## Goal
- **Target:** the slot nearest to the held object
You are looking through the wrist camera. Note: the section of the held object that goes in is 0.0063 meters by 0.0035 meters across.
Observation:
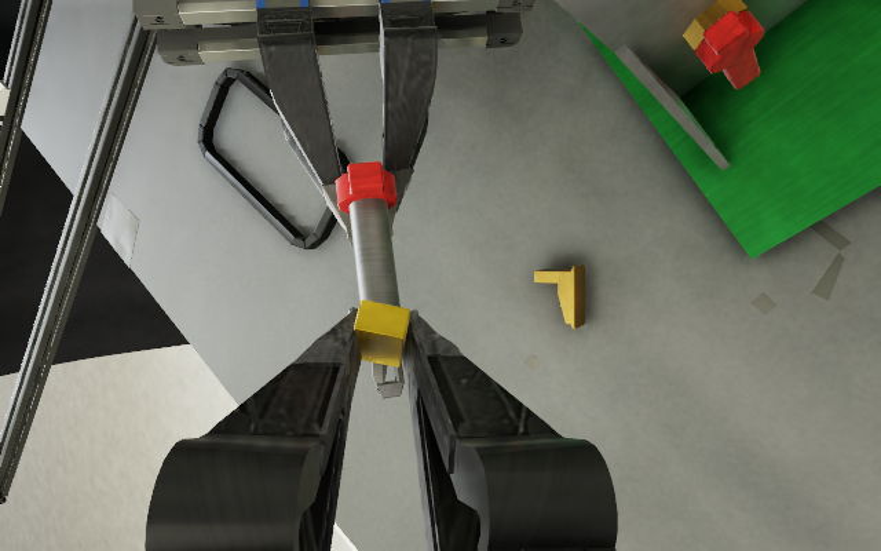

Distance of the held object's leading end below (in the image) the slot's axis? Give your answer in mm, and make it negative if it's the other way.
3.7
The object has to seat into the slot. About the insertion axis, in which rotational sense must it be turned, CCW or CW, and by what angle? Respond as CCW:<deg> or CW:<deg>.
CCW:19
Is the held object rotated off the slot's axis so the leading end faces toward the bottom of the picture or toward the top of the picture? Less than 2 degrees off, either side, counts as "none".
Down
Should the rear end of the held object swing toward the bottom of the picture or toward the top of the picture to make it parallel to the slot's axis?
Down
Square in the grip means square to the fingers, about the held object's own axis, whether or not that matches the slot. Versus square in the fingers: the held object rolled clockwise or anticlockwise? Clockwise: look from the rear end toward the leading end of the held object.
Clockwise
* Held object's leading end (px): [379, 376]
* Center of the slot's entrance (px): [387, 365]
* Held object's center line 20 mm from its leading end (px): [380, 356]
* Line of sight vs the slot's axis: 5 degrees
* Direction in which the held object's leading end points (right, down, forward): [-0.10, 0.44, 0.89]
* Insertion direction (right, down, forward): [-0.11, 0.23, 0.97]
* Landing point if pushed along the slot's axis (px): [379, 377]
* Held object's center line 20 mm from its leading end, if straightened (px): [380, 372]
